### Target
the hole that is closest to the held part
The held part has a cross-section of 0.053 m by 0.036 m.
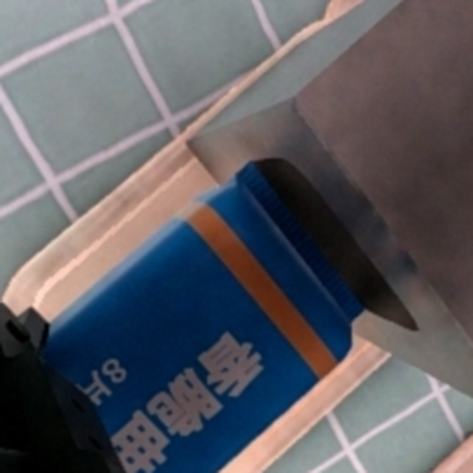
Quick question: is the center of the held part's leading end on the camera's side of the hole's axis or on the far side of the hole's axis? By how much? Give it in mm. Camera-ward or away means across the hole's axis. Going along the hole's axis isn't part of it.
Can't tell exactly from this view: probably between 7.0 mm to the camera's side and 5.0 mm to the far side. A closer look or another angle would help.
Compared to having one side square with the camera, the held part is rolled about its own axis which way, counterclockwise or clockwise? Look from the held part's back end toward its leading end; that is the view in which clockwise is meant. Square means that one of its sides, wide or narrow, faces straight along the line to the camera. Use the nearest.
clockwise
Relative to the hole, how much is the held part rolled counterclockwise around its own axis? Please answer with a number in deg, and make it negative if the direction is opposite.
0.9
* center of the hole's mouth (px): [330, 244]
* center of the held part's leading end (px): [310, 238]
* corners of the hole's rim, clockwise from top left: [243, 161], [290, 155], [430, 339], [359, 307]
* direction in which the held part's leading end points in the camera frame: [0.75, -0.66, 0.07]
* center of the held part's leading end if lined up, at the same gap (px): [322, 252]
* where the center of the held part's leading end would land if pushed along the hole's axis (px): [319, 230]
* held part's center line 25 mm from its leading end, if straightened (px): [239, 303]
